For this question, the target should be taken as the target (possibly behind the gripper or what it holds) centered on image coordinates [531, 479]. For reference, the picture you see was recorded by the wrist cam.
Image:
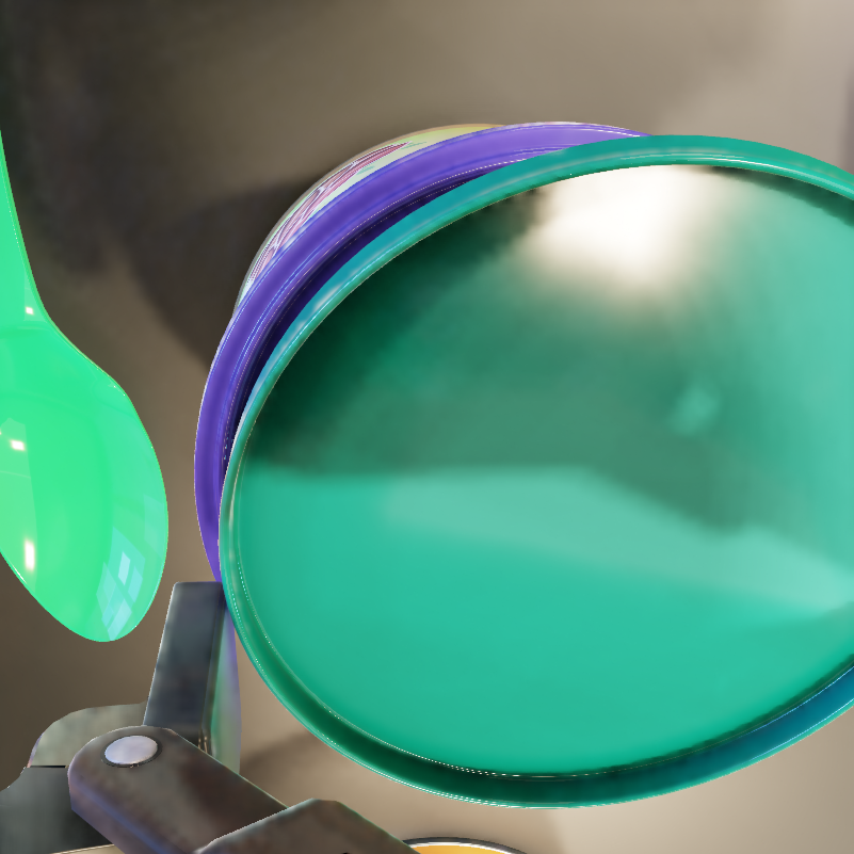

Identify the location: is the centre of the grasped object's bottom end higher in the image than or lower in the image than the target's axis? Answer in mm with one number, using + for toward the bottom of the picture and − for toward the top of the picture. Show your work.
Leading end at (597, 504), target at (531, 479)
Gap along the axis ≈ 17.0 mm
Pushed straight on, it lands at (562, 452)
Its miss has a component of 26.7 px toward the top of the picture
Scale that way ≈ 7.12 px/mm
Offset = 26.7 / 7.12 = 3.8 mm
Final answer: -3.8
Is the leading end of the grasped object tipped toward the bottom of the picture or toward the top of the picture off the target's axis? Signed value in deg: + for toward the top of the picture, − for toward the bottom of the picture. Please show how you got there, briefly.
Leading end at (597, 504)
10 mm back along its center line: (615, 554)
If it were straight, that would be at (621, 540)
The difference has a component of 14.2 px toward the bottom of the picture
At about 8.13 px/mm, that's 14.2 / 8.13 = 1.7 mm
Its back end leans asin(1.7 / 10) = 10° that way, so its leading end points toward the top of the picture
Final answer: 10
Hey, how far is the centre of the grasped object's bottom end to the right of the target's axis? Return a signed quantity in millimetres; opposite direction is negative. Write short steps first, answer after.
Leading end at (597, 504), target at (531, 479)
Gap along the axis ≈ 17.0 mm
Pushed straight on, it lands at (562, 452)
Its miss has a component of 29.1 px to the right
Scale that way ≈ 7.54 px/mm
Offset = 29.1 / 7.54 = 3.9 mm
Final answer: 3.9
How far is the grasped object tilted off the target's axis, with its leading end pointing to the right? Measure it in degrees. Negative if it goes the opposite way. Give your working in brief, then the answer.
Leading end at (597, 504)
10 mm back along its center line: (615, 554)
If it were straight, that would be at (621, 540)
The difference has a component of 4.2 px to the left
At about 8.82 px/mm, that's 4.2 / 8.82 = 0.5 mm
Its back end leans asin(0.5 / 10) = 3° that way, so its leading end points to the right
Final answer: 3
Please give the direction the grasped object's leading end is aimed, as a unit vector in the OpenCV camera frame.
[-0.01, -0.58, 0.81]
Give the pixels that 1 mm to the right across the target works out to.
7.5
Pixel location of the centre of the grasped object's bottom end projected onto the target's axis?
(562, 534)
